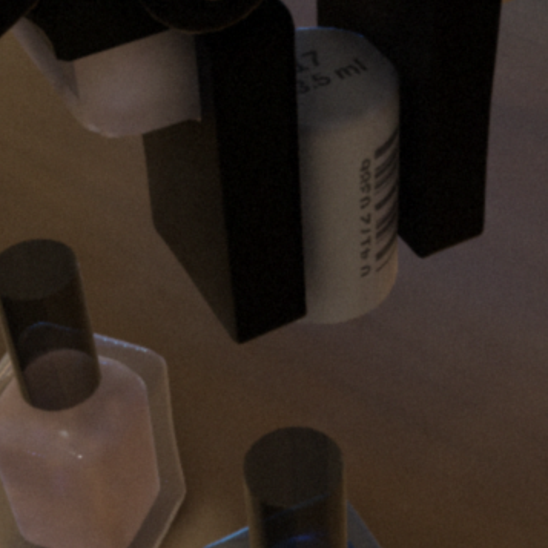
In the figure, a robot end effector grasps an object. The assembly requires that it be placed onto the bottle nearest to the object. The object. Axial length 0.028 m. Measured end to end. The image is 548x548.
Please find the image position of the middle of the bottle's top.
[293, 466]
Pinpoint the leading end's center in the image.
[320, 269]
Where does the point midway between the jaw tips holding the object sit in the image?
[313, 229]
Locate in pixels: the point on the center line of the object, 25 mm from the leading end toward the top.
[315, 92]
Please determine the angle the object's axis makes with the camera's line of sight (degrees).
45 deg
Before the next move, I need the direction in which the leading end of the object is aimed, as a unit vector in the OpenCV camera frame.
[-0.01, 0.73, 0.68]
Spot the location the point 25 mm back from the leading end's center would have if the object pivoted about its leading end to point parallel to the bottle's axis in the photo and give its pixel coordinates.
[314, 89]
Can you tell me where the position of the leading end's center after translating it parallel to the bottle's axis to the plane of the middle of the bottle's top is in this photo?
[327, 447]
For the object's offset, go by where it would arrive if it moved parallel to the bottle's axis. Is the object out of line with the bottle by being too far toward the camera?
No
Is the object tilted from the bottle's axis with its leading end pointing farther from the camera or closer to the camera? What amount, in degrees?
farther, 1 deg
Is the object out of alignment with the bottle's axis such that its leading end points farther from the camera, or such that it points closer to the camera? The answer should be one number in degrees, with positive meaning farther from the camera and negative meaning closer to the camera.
+1
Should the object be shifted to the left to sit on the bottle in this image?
Yes
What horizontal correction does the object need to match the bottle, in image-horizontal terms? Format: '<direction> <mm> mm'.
left 4.4 mm
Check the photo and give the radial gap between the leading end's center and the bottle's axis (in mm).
5.2 mm
